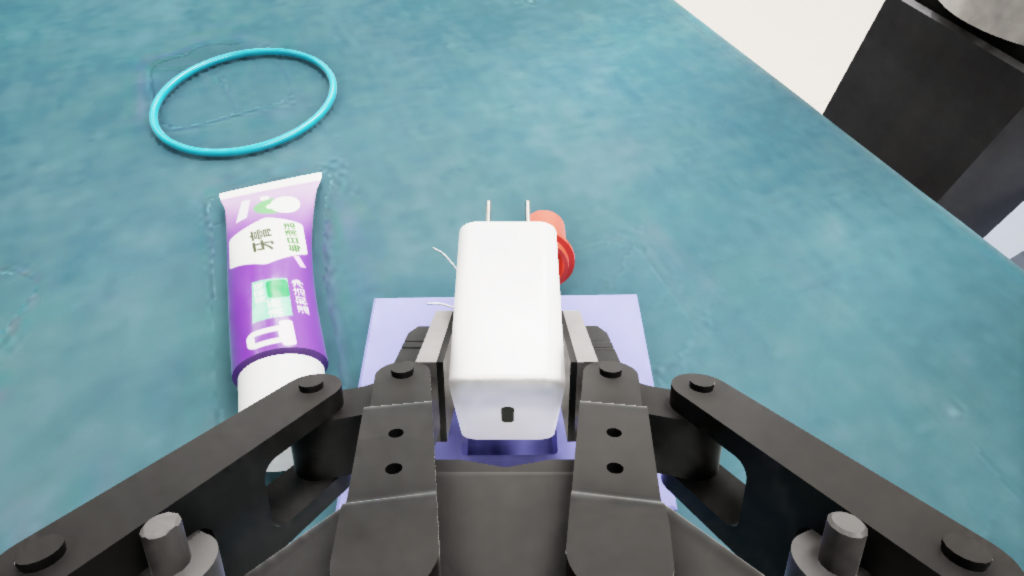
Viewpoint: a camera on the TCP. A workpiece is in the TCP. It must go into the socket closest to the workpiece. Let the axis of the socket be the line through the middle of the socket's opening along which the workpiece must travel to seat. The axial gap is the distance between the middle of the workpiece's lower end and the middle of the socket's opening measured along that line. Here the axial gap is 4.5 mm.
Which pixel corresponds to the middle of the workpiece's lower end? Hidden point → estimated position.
(508, 368)
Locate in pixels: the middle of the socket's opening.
(508, 381)
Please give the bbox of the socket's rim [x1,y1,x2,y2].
[461, 318, 557, 455]
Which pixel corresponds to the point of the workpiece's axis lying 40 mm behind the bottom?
(507, 309)
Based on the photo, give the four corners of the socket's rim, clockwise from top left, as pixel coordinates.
(467, 319), (549, 318), (557, 454), (461, 455)
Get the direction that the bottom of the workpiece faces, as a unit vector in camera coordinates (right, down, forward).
[0.00, 0.55, 0.84]
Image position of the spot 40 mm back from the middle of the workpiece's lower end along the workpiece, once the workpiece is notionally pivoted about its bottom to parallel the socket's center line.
(506, 303)
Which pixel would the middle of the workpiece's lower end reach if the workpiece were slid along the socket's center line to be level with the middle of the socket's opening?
(508, 374)
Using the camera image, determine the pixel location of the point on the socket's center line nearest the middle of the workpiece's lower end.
(508, 375)
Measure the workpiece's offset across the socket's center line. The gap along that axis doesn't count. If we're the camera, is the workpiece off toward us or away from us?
away from us
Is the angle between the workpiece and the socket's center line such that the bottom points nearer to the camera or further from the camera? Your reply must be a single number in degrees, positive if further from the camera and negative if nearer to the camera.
+3
